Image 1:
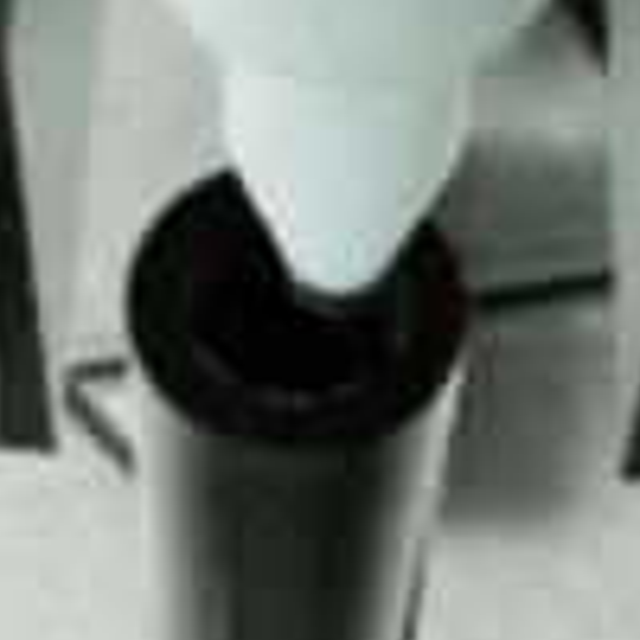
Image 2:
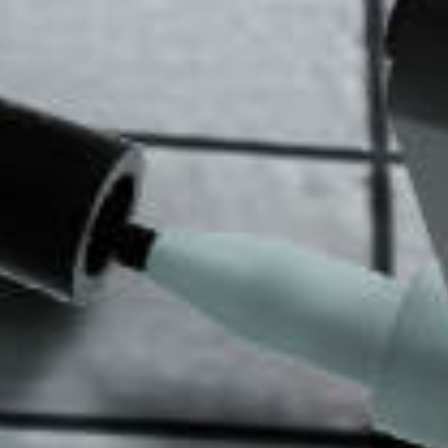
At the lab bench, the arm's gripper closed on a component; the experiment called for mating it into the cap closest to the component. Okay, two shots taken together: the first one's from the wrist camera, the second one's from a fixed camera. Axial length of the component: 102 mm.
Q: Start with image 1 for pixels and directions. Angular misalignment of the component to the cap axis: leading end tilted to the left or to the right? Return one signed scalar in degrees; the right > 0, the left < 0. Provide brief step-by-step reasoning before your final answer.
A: Leading end at (335, 281)
20 mm back along its center line: (348, 29)
If it were straight, that would be at (355, 22)
The difference has a component of 6.7 px to the left
At about 25.14 px/mm, that's 6.7 / 25.14 = 0.3 mm
Its rear end leans asin(0.3 / 20) = 1° that way, so its leading end points to the right
Answer: 1
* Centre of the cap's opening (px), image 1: (297, 298)
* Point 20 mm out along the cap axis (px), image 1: (311, 45)
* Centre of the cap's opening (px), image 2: (109, 225)
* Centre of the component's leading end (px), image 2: (123, 242)
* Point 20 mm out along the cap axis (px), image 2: (310, 301)
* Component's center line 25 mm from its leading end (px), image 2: (379, 334)
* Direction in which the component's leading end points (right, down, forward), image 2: [-0.91, -0.33, 0.27]
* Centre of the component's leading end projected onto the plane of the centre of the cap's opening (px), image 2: (101, 234)
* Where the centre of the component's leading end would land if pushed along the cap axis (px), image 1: (333, 305)
